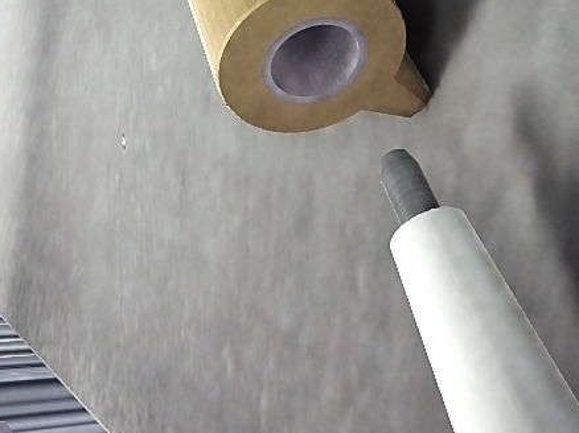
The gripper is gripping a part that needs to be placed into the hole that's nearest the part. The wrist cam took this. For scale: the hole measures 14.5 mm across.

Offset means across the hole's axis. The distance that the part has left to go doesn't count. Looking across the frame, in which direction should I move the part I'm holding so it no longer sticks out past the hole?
To the left.
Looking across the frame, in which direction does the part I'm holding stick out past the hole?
To the right.
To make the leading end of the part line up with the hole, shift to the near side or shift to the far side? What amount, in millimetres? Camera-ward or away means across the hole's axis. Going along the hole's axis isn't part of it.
near side, 4.7 mm
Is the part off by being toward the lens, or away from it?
Away from the lens, 4.7 mm.
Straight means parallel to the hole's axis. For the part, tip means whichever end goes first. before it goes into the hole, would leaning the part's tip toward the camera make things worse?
yes
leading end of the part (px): (393, 157)
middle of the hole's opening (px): (315, 61)
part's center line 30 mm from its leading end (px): (480, 343)
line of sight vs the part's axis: 58°
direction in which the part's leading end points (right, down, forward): [-0.37, -0.71, 0.60]
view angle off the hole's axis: 44°
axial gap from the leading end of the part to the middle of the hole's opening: 20.2 mm
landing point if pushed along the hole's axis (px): (348, 69)
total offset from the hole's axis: 6.2 mm
